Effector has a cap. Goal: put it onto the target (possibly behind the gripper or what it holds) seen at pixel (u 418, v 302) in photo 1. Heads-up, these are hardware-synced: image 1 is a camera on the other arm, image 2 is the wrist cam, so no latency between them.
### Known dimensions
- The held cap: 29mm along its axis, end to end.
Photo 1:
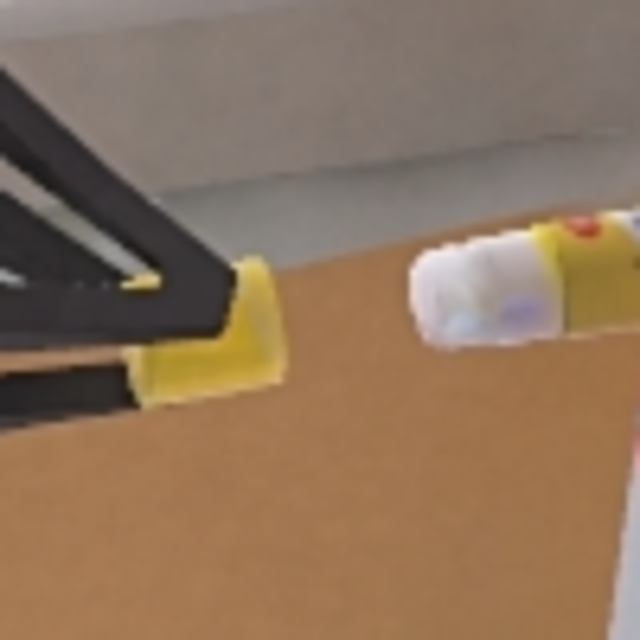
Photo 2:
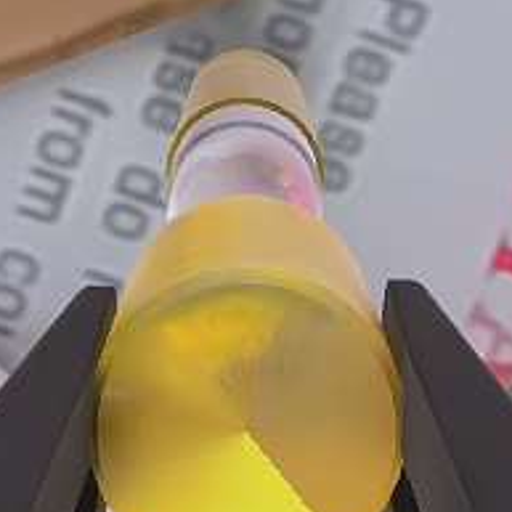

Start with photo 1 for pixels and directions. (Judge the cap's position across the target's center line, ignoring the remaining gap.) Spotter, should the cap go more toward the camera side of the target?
Yes
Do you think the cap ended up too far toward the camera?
No
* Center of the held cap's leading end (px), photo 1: [268, 320]
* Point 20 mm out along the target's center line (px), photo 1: [326, 317]
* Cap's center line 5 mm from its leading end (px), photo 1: [244, 324]
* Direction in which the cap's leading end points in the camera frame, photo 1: [0.96, -0.13, 0.23]
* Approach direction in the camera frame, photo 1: [0.97, -0.11, 0.23]
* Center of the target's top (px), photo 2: [243, 224]
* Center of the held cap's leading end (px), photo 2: [245, 317]
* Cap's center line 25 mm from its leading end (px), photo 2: [246, 411]
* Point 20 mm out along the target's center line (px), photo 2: [242, 269]
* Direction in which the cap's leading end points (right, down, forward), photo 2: [0.00, -0.03, 1.00]
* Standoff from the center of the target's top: 32.2 mm
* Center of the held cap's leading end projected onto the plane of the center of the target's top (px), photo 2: [246, 235]
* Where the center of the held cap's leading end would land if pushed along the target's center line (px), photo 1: [415, 297]
